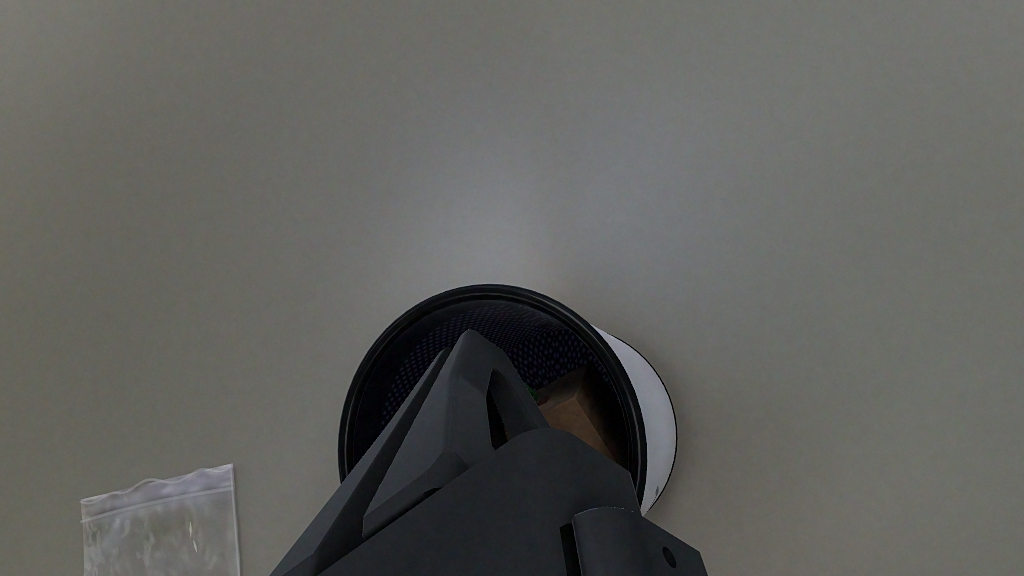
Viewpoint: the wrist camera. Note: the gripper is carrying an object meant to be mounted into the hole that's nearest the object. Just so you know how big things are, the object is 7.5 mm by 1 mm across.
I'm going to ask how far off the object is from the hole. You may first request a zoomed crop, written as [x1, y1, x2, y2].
[490, 360, 590, 460]
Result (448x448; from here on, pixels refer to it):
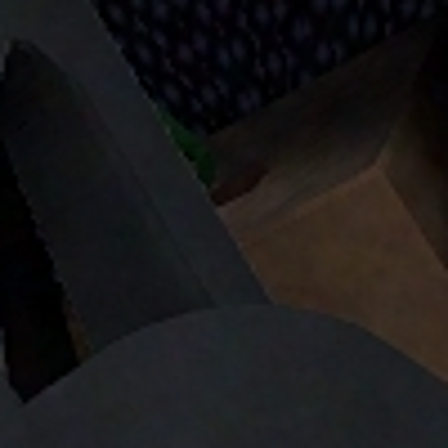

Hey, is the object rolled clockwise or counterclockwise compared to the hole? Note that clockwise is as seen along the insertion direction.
Clockwise

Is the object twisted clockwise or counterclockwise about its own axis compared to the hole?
Clockwise

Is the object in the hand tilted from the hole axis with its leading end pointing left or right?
Right

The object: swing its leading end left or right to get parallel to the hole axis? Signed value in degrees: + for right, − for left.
-15.7

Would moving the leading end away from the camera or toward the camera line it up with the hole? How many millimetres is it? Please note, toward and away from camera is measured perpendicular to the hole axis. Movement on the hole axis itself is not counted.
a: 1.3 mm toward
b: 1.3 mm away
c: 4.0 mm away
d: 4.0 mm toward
c

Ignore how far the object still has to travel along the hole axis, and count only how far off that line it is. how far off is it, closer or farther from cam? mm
closer, 4.0 mm

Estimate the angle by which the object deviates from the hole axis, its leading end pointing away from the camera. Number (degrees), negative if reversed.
+17.9
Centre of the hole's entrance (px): [196, 209]
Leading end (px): [198, 198]
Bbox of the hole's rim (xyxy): [115, 156, 277, 263]
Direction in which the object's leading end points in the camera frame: [0.70, 0.63, 0.34]
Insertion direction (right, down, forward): [0.54, 0.84, 0.03]
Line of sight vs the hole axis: 78.0°
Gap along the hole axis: 1.4 mm
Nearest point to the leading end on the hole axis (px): [185, 192]
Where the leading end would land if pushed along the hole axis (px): [209, 216]
